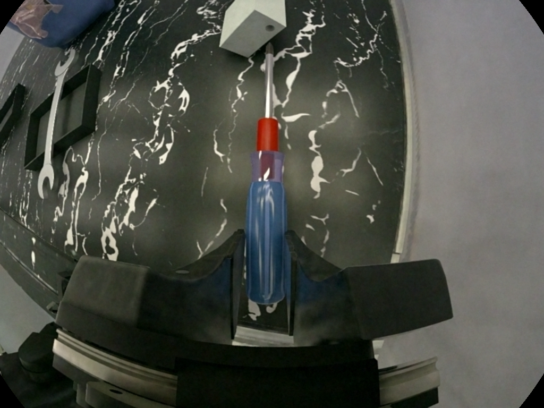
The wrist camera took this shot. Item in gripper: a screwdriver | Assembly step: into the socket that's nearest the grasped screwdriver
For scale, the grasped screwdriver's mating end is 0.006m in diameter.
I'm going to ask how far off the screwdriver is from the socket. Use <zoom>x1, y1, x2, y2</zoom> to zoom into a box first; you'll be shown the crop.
<zoom>240, 0, 340, 100</zoom>
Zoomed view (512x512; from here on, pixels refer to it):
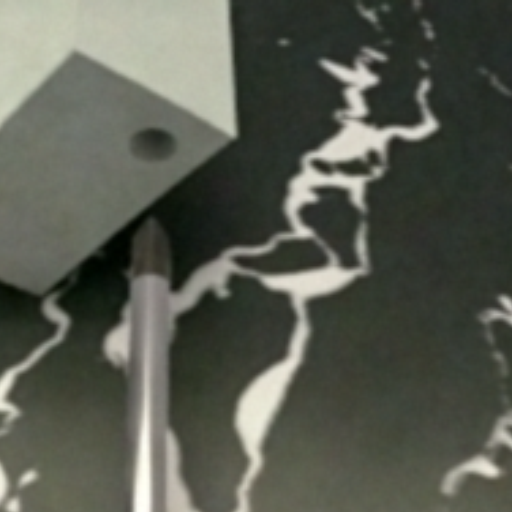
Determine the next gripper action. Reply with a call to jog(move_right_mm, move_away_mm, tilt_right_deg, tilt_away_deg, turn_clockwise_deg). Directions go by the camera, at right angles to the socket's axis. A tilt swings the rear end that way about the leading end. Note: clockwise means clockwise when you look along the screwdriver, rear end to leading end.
jog(0.1, -5.3, 1, 0, 0)
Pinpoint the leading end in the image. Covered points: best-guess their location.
(151, 219)
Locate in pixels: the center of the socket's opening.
(152, 145)
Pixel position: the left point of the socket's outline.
(127, 145)
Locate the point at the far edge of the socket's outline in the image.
(152, 162)
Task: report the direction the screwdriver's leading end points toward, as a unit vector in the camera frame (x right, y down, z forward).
[0.01, -1.00, 0.05]
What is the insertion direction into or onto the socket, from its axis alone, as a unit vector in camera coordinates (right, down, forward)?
[0.00, -1.00, 0.04]
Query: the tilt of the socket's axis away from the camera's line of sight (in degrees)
42°
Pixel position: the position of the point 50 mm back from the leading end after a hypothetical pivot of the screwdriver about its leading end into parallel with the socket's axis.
(150, 456)
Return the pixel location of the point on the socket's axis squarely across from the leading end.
(152, 198)
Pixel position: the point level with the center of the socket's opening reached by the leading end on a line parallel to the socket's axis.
(152, 166)
